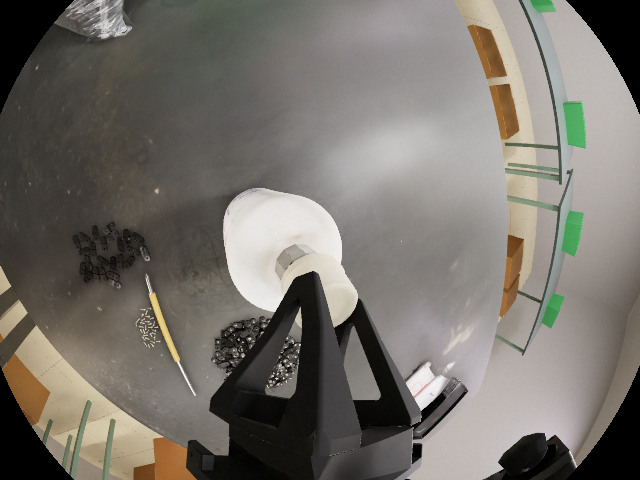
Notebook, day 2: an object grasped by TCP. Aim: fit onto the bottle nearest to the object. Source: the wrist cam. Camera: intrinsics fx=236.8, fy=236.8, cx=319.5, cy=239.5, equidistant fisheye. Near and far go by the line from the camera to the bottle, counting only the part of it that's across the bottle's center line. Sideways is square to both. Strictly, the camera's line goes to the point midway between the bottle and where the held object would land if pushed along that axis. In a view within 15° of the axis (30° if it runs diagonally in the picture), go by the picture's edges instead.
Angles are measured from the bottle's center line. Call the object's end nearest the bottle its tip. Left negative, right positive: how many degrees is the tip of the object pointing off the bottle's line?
11°
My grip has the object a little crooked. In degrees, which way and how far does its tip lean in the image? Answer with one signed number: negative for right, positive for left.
-11°
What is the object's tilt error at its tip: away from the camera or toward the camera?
The tip is off by 9° toward the camera.
